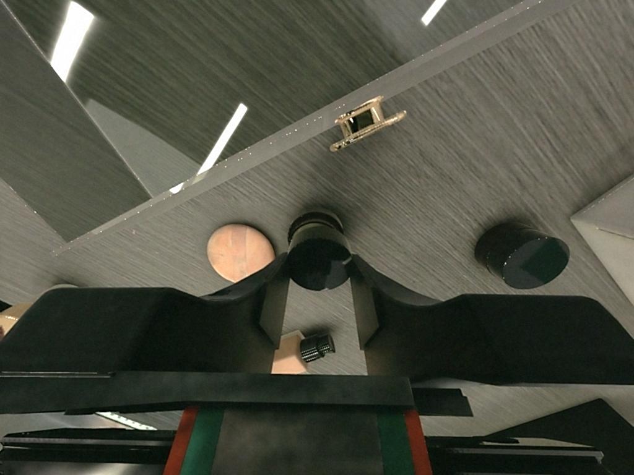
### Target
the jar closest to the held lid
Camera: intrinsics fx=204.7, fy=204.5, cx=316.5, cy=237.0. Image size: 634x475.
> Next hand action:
Swing the held lid's rear end 7 degrees to the near side, pivoting on its leading end. Move the held lid 3.4 mm left and 2.7 mm to the near side. Then slide it straight on.
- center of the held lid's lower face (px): (319, 253)
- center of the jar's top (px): (315, 246)
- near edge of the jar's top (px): (316, 221)
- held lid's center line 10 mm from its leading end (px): (319, 261)
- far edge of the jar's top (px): (314, 269)
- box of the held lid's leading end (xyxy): [288, 225, 350, 276]
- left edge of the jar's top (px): (288, 245)
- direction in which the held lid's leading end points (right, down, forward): [0.02, -0.52, 0.86]
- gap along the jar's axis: 4.6 mm
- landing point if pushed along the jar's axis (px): (319, 250)
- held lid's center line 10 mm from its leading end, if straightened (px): (319, 260)
